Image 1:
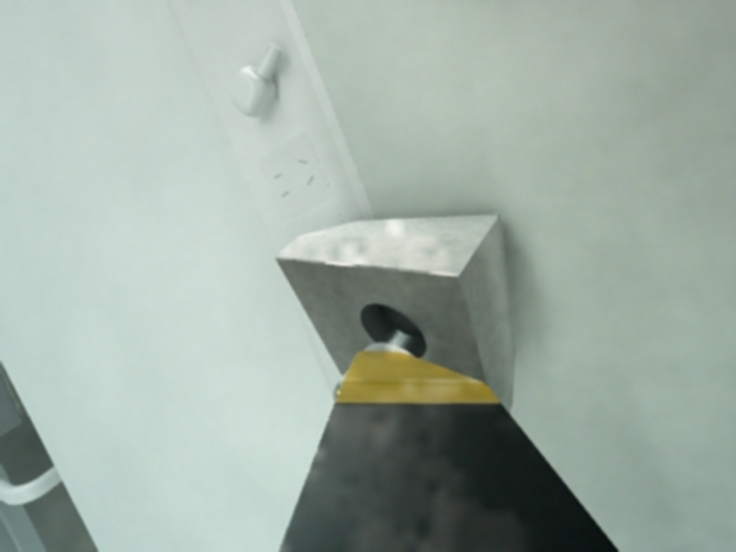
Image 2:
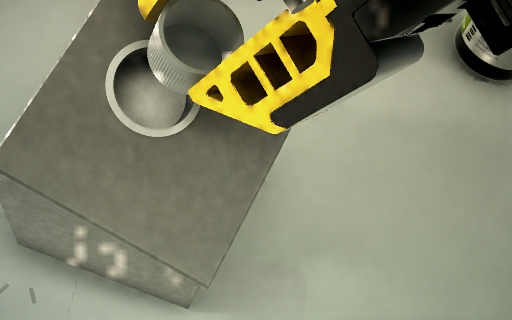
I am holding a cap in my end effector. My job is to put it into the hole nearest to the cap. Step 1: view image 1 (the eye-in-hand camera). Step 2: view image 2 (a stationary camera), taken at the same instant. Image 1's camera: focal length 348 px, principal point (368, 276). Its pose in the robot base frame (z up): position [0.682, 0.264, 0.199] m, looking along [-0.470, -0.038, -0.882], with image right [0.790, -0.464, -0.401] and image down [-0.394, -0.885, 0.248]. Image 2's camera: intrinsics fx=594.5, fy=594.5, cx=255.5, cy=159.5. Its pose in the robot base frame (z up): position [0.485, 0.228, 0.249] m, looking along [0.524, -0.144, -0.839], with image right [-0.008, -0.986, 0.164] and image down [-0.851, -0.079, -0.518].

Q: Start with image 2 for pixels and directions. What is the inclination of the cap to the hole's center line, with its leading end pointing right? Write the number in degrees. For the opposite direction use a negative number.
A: 3
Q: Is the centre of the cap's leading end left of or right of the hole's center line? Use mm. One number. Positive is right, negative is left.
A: 6.9
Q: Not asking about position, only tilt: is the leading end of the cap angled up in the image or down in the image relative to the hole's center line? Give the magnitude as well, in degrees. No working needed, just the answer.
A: Down, 8°
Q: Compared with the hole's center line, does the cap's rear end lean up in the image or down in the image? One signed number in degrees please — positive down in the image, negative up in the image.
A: -8
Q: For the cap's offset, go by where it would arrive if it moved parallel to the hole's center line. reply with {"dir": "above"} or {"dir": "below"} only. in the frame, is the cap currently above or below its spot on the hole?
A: {"dir": "above"}
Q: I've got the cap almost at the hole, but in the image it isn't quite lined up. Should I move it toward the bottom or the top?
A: bottom
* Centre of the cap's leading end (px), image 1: (397, 370)
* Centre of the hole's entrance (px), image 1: (391, 332)
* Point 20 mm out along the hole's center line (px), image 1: (363, 372)
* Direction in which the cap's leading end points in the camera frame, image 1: [0.50, -0.51, 0.69]
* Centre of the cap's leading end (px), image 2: (186, 58)
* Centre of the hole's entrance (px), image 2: (155, 87)
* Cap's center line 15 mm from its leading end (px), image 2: (198, 39)
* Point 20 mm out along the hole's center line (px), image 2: (171, 74)
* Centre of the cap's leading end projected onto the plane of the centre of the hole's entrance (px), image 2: (174, 68)
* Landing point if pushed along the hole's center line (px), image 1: (415, 342)
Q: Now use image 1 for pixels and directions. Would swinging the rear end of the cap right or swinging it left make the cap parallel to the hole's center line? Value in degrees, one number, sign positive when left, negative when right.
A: 0
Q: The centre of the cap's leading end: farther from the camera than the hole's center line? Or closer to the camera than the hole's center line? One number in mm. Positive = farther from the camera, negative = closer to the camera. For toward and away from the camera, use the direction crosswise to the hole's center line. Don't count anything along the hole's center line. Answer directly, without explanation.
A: -4.4
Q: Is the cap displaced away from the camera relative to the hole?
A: No
